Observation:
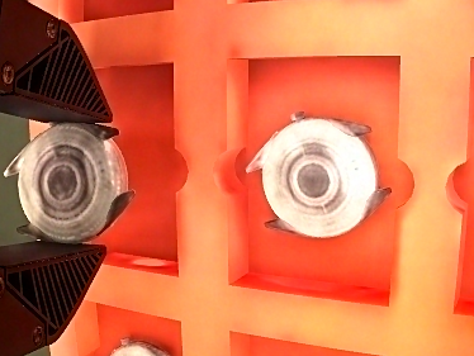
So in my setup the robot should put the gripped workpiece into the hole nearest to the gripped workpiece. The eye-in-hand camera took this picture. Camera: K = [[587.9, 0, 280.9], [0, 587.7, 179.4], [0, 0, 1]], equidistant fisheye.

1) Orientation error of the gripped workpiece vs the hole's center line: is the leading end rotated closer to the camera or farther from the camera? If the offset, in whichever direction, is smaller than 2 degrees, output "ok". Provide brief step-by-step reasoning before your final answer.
Leading end at (76, 183)
10 mm back along its center line: (62, 182)
If it were straight, that would be at (56, 188)
The difference has a component of 5.7 px closer to the camera
At about 1.97 px/mm, that's 5.7 / 1.97 = 2.9 mm
Its tail end leans asin(2.9 / 10) = 17° that way, so its leading end points farther from the camera
=> farther
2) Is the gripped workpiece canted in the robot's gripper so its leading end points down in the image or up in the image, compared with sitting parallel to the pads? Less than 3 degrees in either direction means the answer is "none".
none
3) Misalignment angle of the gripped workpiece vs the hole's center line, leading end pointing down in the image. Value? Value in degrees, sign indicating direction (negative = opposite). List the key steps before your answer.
Leading end at (76, 183)
10 mm back along its center line: (62, 182)
If it were straight, that would be at (56, 188)
The difference has a component of 4.1 px up in the image
At about 2.96 px/mm, that's 4.1 / 2.96 = 1.4 mm
Its tail end leans asin(1.4 / 10) = 8° that way, so its leading end points down in the image
=> 8
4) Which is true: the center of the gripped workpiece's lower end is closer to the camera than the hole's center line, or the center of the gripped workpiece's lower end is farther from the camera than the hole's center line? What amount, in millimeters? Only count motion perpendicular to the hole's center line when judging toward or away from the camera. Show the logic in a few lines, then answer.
Leading end at (76, 183), hole at (114, 169)
Gap along the axis ≈ 27.9 mm
Pushed straight in, it lands at (126, 171)
Its miss has a component of 11.0 px closer to the camera
Scale that way ≈ 1.91 px/mm
Offset = 11.0 / 1.91 = 5.8 mm
=> 5.8 mm closer
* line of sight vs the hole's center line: 42 degrees
